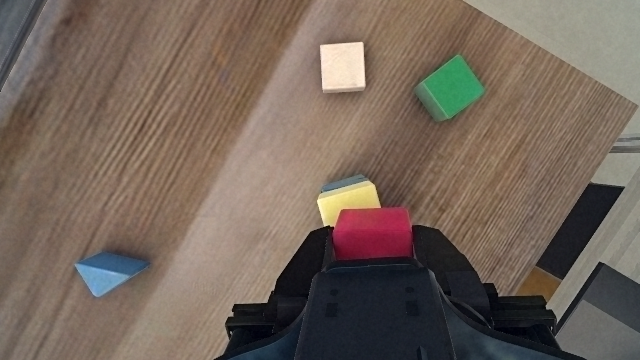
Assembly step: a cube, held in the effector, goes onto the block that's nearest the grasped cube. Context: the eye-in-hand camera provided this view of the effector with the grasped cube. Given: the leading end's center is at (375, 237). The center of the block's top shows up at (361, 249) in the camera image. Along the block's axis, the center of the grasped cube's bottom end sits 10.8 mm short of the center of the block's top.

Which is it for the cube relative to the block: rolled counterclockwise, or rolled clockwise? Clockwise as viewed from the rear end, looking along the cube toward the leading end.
Clockwise
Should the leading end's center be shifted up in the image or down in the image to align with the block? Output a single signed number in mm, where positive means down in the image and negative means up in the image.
+8
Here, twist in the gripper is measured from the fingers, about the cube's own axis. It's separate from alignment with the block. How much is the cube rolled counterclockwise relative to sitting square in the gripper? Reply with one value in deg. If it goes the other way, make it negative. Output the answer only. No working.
-2
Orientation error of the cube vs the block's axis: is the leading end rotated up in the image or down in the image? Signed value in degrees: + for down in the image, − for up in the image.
-10
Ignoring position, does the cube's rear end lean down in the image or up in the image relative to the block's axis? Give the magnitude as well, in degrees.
Down, 10 deg
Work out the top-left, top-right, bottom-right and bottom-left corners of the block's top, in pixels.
(317, 199), (373, 183), (405, 299), (349, 313)
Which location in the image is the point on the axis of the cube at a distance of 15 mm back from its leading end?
(375, 251)
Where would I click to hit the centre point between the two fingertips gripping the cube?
(374, 250)
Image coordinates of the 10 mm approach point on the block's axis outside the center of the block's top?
(363, 254)
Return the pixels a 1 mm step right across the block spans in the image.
2.0
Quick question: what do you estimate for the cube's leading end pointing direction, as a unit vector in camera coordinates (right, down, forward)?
[0.15, -0.24, 0.96]
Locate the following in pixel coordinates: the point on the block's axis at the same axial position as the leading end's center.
(363, 255)
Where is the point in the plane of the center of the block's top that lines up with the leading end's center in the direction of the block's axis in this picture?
(373, 232)
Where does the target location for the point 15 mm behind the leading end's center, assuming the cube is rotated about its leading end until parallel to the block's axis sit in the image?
(379, 245)
